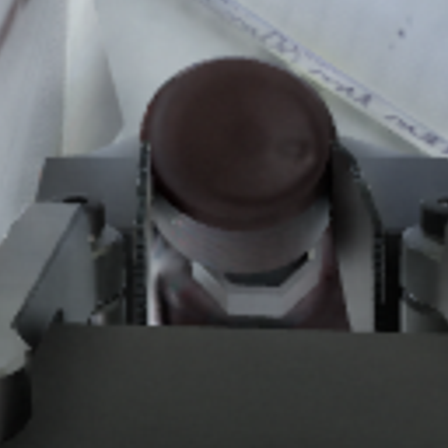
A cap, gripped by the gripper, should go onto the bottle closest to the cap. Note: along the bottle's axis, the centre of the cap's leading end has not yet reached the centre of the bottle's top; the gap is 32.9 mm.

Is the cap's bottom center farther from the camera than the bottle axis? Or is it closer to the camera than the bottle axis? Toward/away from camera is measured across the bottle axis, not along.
closer
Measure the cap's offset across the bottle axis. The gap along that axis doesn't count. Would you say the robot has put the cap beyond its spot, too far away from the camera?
No
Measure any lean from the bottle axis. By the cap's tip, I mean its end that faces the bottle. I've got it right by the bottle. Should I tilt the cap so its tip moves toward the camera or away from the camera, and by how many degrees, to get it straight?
Tip away from the camera, 7°
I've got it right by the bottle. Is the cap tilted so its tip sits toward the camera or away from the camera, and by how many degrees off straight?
Tip toward the camera, 7°
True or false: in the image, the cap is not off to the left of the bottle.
False
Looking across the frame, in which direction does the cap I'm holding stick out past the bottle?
To the left.
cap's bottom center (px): (239, 187)
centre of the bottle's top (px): (256, 231)
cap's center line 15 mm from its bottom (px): (240, 135)
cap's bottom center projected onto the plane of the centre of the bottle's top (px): (239, 259)
